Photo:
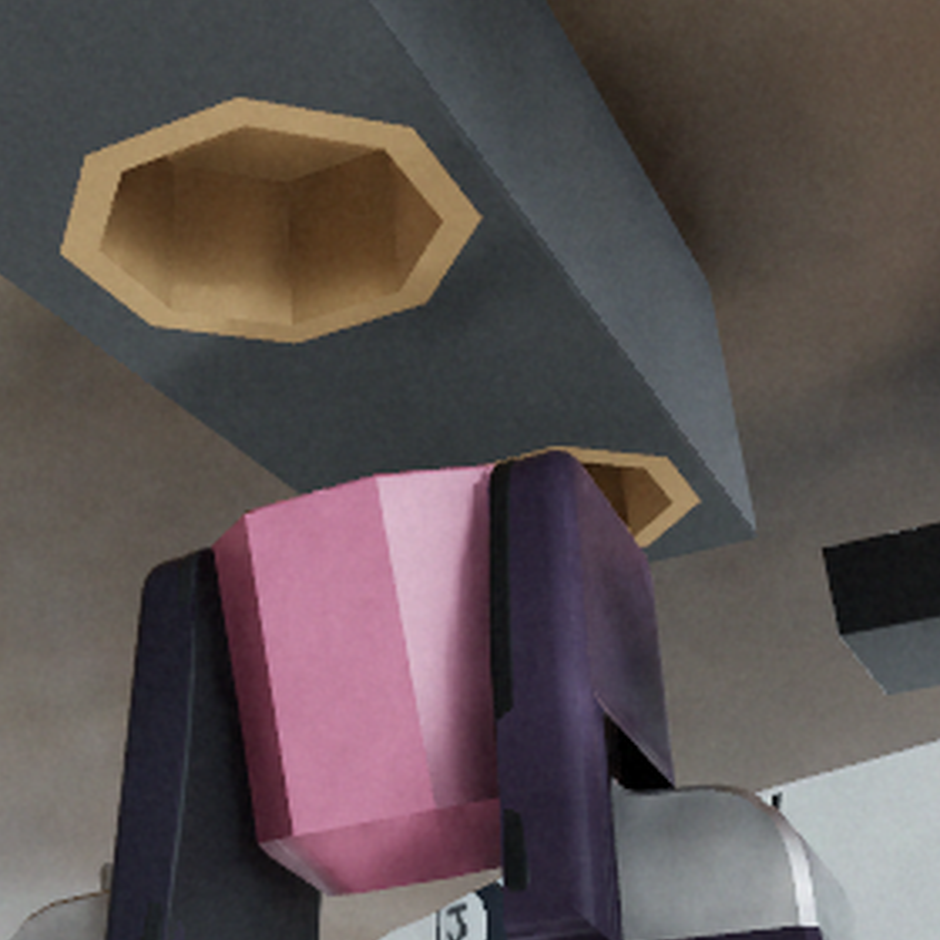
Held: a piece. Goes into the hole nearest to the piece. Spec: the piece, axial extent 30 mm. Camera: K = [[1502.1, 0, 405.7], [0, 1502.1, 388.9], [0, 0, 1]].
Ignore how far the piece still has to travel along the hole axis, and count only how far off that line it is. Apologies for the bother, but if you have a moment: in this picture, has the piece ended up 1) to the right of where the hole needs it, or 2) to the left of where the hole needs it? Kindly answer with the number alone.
1

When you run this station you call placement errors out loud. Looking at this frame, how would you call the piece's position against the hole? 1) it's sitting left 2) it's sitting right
2

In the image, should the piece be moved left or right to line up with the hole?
Left

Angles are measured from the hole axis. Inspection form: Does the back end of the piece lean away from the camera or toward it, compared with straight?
The back end leans 13° away from the camera.

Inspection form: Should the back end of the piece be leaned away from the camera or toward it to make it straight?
The back end should be leaned 13° toward the camera.

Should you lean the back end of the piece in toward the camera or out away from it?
toward

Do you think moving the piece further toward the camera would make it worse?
No

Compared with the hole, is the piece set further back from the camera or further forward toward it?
Further back

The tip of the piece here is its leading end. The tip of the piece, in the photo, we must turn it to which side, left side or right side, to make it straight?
right
